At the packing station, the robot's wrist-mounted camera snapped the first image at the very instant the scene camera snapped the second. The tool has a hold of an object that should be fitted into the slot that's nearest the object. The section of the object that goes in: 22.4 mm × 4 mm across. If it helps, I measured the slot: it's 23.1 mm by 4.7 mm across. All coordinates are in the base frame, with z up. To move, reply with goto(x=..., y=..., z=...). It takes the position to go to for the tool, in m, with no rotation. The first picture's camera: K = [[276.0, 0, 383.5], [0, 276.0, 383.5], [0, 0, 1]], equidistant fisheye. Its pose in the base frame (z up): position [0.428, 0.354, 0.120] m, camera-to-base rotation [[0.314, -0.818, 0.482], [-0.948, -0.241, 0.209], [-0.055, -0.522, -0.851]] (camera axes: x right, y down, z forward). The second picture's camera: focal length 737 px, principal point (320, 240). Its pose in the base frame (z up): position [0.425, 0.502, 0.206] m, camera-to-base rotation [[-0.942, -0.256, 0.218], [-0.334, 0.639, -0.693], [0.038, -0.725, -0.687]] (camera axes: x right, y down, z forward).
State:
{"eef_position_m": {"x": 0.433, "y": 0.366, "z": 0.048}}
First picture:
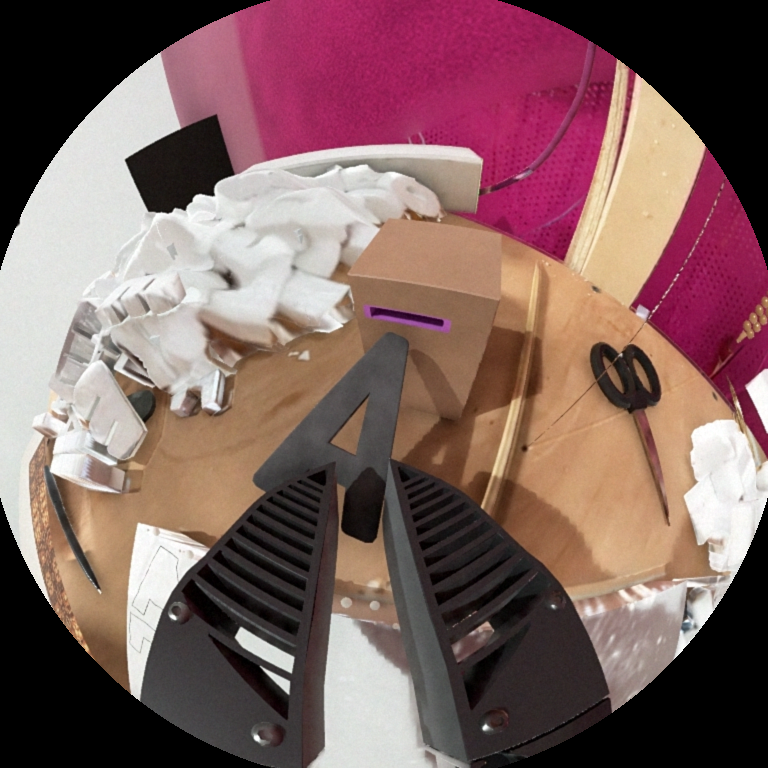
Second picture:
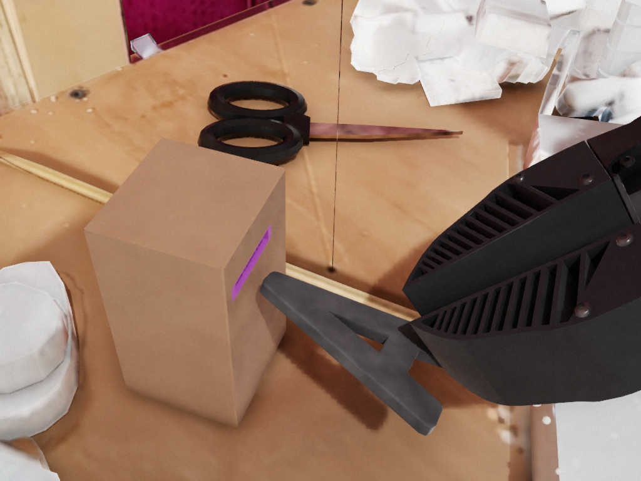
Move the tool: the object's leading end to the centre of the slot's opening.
goto(x=0.437, y=0.365, z=0.053)
